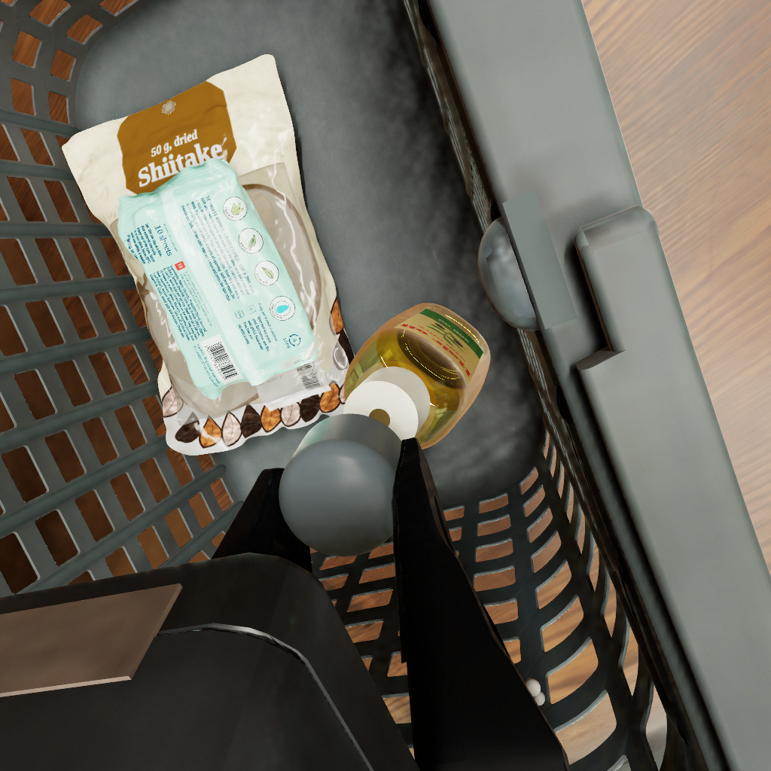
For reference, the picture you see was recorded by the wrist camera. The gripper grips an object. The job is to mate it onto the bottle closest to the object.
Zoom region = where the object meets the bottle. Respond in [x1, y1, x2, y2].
[220, 340, 480, 600]
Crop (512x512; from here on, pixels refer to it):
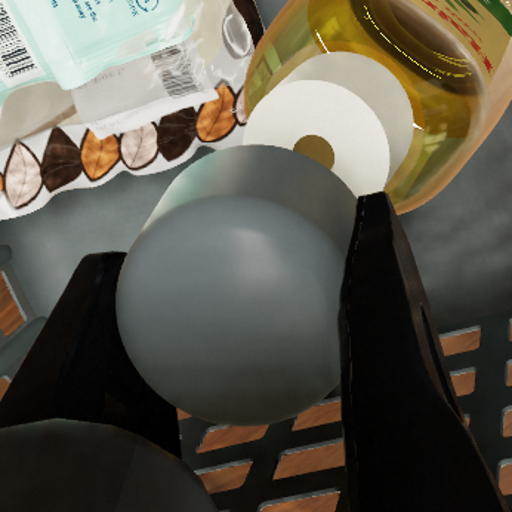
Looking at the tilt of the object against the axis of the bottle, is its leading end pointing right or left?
Left
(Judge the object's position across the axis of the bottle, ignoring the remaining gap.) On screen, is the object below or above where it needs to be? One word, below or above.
below
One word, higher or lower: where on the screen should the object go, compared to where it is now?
higher
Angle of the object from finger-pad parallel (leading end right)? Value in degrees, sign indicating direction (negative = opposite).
-2
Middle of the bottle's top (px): (312, 156)
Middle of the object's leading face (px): (261, 250)
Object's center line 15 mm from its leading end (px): (243, 296)
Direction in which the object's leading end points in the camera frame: [0.11, -0.27, 0.96]
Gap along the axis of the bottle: 33 mm
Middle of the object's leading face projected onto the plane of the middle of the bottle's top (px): (319, 179)
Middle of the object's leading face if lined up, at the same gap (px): (253, 223)
